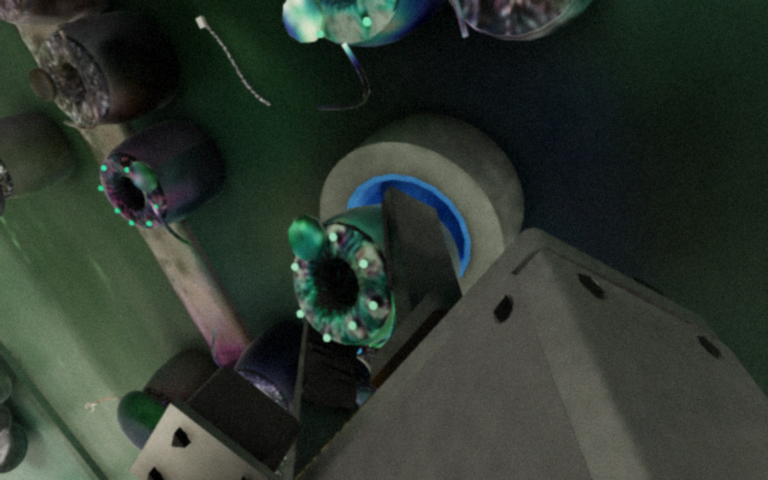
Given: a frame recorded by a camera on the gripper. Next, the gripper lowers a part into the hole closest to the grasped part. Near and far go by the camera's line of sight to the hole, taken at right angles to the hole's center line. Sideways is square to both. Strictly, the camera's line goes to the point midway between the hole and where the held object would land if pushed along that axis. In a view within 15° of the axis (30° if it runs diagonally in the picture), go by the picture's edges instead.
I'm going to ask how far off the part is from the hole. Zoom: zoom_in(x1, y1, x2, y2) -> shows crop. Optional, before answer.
zoom_in(290, 100, 650, 460)
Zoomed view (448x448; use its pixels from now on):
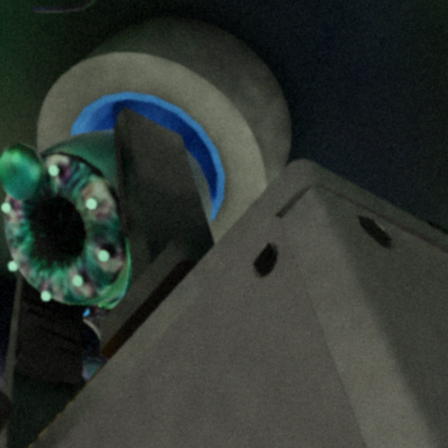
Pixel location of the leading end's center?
(148, 202)
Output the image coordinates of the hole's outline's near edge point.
(182, 118)
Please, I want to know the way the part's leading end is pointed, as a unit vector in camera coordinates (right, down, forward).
[0.57, -0.13, 0.81]
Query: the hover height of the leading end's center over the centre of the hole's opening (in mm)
10
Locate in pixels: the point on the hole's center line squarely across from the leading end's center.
(131, 184)
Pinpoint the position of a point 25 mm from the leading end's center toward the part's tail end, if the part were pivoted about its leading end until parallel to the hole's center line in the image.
(116, 244)
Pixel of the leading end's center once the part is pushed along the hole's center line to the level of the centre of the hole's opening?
(158, 187)
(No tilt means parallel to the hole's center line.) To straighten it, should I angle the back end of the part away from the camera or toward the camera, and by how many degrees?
Away from the camera, 11 degrees
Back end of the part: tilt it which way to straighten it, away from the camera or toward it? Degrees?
Away from the camera, 11°
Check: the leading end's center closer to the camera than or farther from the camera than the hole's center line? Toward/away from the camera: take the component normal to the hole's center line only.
Farther
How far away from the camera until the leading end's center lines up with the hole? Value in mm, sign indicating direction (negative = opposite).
-2
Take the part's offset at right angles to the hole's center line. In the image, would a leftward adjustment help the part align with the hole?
Yes
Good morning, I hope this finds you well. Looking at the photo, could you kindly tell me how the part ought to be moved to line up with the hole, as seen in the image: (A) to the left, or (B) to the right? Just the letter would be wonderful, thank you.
A
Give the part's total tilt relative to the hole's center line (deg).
22
